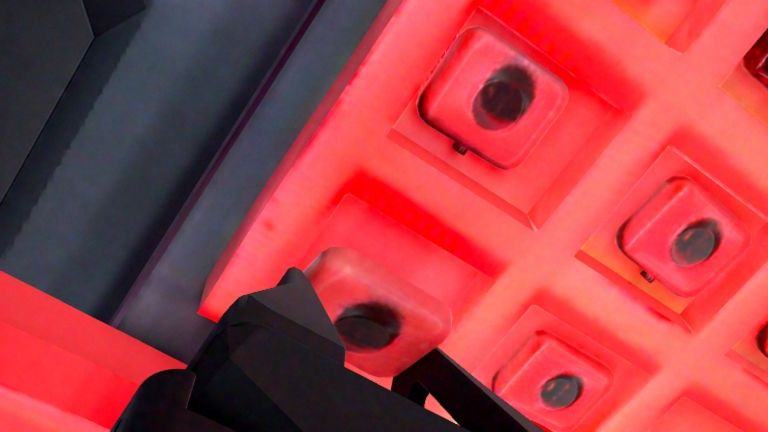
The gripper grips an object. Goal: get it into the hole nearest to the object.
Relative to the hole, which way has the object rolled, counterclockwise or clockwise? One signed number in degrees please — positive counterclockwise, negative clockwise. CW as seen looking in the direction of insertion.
-0.8
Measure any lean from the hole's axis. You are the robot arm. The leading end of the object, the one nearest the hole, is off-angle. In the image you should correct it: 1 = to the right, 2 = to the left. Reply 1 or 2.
2
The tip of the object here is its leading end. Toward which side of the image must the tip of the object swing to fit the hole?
Left
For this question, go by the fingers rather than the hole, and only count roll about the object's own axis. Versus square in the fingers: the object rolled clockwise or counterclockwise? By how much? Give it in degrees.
1.2° clockwise
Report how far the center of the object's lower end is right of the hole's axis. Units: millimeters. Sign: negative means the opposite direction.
-6.2
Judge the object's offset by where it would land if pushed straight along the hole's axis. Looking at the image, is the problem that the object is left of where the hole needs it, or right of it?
It's left of it.
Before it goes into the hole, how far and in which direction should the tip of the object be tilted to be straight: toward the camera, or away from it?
16.3° away from the camera
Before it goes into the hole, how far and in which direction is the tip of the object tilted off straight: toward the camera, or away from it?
16.3° toward the camera
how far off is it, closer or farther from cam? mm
closer, 19.7 mm
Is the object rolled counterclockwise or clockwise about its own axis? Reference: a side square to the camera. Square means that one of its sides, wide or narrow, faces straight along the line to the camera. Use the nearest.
Clockwise
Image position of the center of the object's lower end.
(365, 305)
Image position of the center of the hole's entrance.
(384, 290)
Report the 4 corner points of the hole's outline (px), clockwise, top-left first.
(347, 190), (497, 281), (416, 377), (269, 300)
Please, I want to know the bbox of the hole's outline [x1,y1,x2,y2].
[269, 190, 497, 377]
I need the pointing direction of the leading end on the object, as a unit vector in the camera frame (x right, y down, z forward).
[0.14, -0.66, 0.74]
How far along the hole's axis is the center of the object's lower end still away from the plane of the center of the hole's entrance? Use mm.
39.3 mm
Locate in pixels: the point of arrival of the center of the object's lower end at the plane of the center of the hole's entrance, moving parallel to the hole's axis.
(359, 241)
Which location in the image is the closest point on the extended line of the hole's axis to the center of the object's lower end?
(393, 360)
